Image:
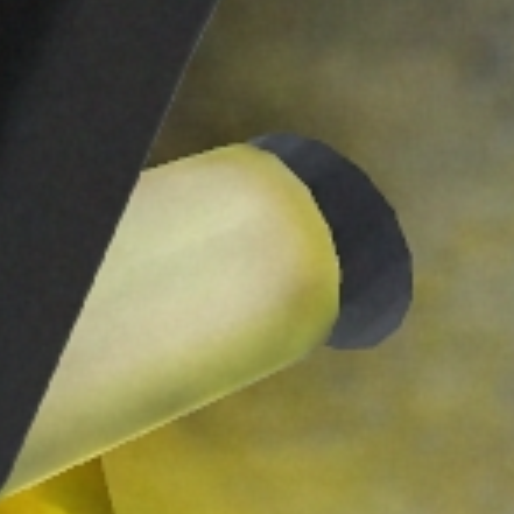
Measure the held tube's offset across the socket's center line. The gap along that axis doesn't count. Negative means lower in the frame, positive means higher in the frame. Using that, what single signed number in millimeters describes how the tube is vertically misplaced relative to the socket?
+1.7 mm
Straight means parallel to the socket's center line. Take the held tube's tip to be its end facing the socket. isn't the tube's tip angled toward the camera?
yes
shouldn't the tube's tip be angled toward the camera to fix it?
no
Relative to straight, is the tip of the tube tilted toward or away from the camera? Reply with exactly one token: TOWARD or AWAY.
TOWARD
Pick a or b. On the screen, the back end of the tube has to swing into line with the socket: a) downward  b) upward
a
